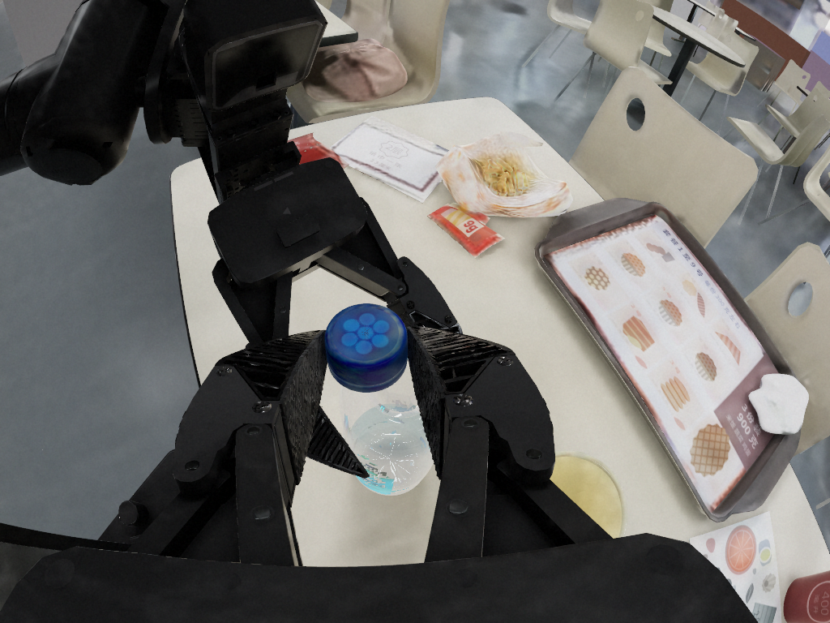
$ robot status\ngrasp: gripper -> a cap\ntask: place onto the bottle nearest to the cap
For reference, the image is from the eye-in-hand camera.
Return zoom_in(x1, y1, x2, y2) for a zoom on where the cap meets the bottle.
zoom_in(230, 270, 460, 500)
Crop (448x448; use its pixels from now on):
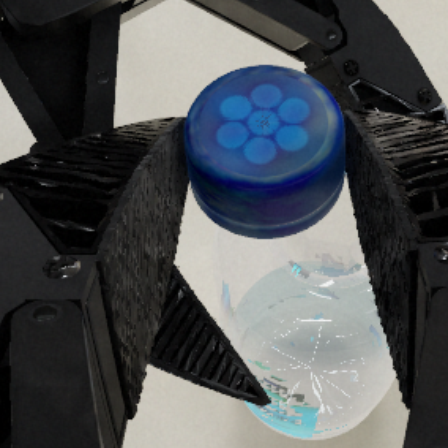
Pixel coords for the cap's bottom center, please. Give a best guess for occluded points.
[267, 172]
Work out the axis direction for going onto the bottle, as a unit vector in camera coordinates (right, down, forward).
[-0.08, 0.52, 0.85]
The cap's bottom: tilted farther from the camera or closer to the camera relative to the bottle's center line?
closer
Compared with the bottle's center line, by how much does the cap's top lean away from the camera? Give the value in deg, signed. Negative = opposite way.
+9
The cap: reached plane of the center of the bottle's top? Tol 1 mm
no
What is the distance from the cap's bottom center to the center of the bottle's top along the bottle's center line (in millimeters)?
10.9
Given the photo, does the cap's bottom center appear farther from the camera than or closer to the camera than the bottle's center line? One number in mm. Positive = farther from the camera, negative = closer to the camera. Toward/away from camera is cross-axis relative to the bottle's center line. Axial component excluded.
-0.6
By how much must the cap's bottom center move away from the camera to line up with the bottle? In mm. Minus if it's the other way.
+0.6
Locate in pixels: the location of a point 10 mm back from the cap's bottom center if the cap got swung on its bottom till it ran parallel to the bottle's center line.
[266, 150]
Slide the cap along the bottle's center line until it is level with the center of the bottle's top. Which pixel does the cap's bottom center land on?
[268, 194]
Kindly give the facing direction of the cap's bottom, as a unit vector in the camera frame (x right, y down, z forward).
[-0.05, 0.65, 0.76]
